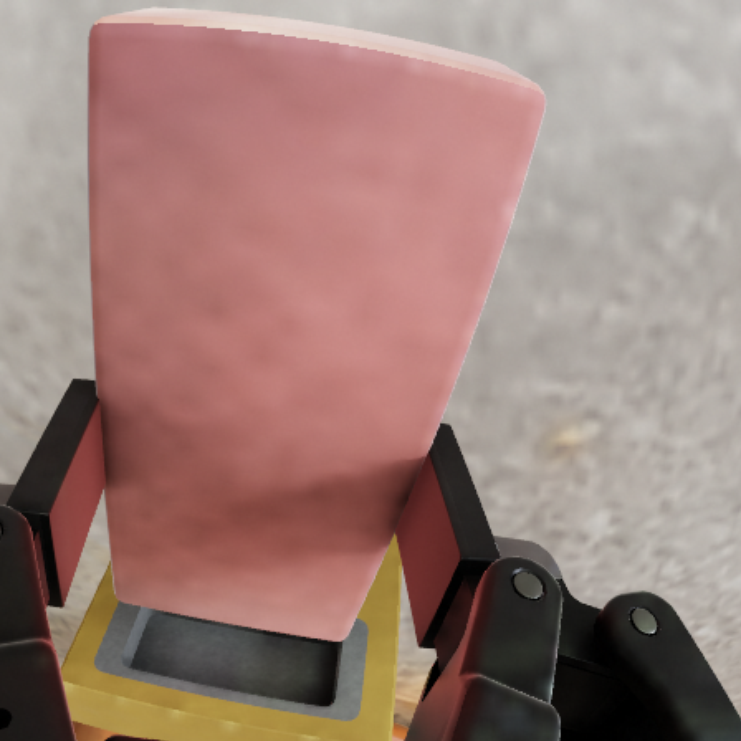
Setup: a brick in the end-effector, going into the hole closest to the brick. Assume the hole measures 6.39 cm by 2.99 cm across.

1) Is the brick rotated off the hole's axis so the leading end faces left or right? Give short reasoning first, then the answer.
Leading end at (236, 586)
50 mm back along its center line: (258, 448)
If it were straight, that would be at (241, 435)
The difference has a component of 17.3 px right
At about 4.87 px/mm, that's 17.3 / 4.87 = 3.6 mm
Its back end leans asin(3.6 / 50) = 4° that way, so its leading end points left
Answer: Left

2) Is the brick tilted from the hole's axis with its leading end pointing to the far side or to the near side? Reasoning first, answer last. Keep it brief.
Leading end at (236, 586)
50 mm back along its center line: (258, 448)
If it were straight, that would be at (241, 435)
The difference has a component of 11.9 px to the near side
At about 3.01 px/mm, that's 11.9 / 3.01 = 4.0 mm
Its back end leans asin(4.0 / 50) = 5° that way, so its leading end points to the far side
Answer: Far side

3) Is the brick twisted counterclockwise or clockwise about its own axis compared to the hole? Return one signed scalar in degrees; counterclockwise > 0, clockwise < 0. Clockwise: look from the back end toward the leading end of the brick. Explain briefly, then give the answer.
Across its leading end, its midline runs from (127, 565) to (346, 604)
Matched to the hole, that would run from (129, 559) to (346, 610)
So it's rolled about 3° counterclockwise
Answer: 3
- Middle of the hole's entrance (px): (234, 647)
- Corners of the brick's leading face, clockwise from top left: (139, 529), (348, 567), (344, 645), (114, 603)
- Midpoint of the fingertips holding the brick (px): (259, 429)
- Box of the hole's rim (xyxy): [117, 589, 345, 708]
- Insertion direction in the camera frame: [-0.03, 0.79, 0.62]
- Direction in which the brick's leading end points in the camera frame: [-0.10, 0.73, 0.68]
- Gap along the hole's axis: 30.6 mm
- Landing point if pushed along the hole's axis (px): (234, 649)
